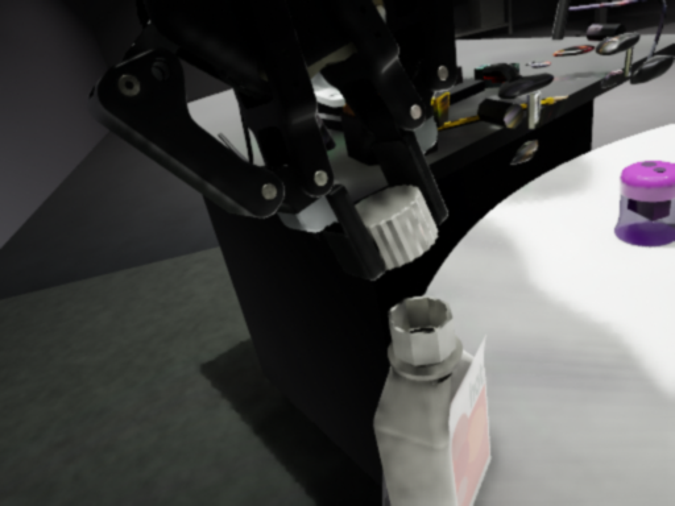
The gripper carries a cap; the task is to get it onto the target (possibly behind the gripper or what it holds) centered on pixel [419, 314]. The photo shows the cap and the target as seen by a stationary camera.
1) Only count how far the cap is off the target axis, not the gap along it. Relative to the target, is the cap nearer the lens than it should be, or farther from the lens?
Farther
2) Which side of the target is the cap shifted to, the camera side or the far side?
The far side, 5 mm.
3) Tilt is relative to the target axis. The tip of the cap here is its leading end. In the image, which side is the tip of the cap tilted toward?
Right
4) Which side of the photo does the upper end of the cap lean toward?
The left.
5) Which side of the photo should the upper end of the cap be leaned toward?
The right.
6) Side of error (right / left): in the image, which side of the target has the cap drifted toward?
Left
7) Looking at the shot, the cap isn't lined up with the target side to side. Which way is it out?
Left
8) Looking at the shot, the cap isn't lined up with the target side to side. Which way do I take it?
Right
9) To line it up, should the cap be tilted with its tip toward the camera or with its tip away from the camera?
Tilt it 2.6° with its tip away from the camera.
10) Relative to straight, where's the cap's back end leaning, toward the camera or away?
It's leaning away from the camera.
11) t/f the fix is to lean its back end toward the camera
true
